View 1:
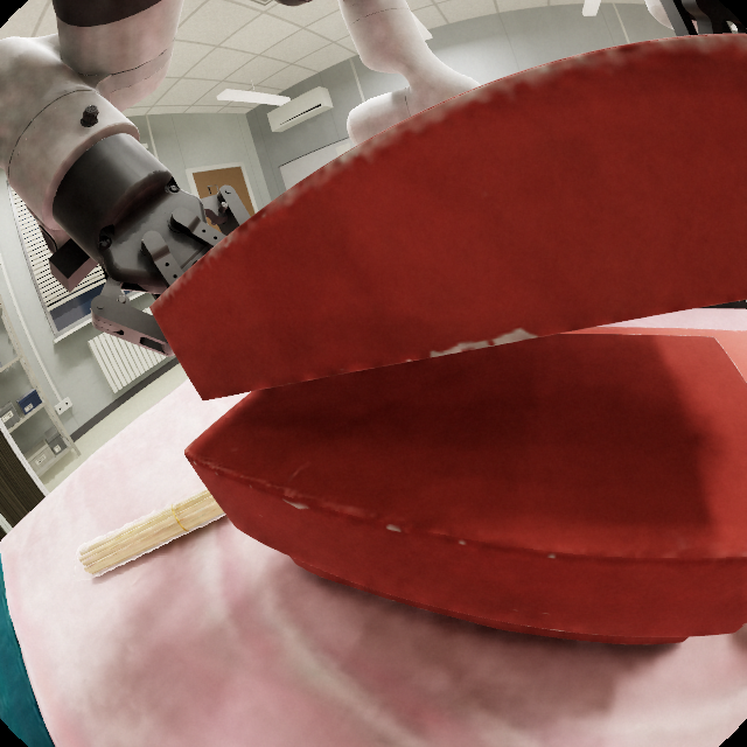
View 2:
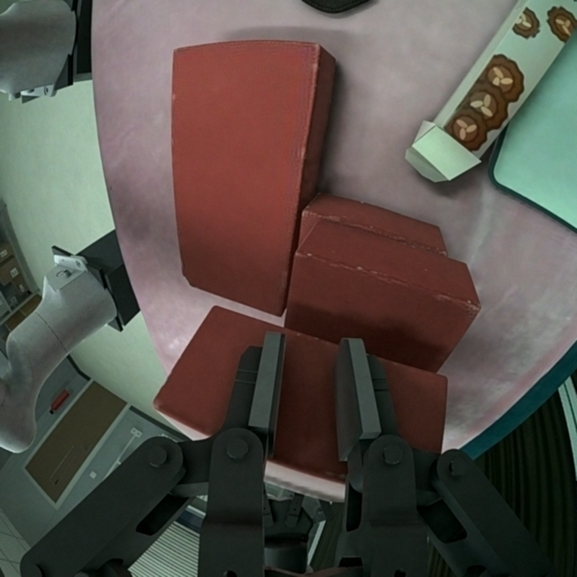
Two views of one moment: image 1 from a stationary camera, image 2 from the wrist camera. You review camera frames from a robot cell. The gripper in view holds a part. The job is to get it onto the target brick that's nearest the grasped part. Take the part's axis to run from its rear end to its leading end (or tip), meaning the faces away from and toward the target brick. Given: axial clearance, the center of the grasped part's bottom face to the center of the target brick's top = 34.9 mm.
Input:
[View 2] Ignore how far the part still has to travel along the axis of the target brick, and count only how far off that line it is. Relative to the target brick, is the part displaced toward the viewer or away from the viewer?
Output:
Toward the viewer

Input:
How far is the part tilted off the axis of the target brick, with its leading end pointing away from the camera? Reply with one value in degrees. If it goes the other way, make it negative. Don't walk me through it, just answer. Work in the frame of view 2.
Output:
-10

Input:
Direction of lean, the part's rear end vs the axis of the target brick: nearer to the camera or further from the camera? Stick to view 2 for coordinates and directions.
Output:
Further

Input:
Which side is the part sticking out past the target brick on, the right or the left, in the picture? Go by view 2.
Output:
left

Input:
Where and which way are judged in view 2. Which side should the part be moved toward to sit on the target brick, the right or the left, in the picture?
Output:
right

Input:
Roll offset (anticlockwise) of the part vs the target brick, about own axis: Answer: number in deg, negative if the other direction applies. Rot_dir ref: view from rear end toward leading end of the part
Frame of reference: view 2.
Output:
0
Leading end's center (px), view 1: (464, 292)
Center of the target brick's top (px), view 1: (463, 397)
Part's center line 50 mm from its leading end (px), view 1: (413, 170)
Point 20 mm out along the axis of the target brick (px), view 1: (456, 350)
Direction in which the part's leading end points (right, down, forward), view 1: [0.41, 0.84, 0.35]
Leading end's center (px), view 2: (307, 419)
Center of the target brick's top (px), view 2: (342, 392)
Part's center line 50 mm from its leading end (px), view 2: (285, 478)
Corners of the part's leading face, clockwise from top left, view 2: (211, 302), (455, 373), (344, 459), (252, 429)
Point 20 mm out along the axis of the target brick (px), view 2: (337, 411)
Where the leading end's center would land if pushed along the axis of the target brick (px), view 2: (319, 385)
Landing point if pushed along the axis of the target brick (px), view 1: (476, 370)
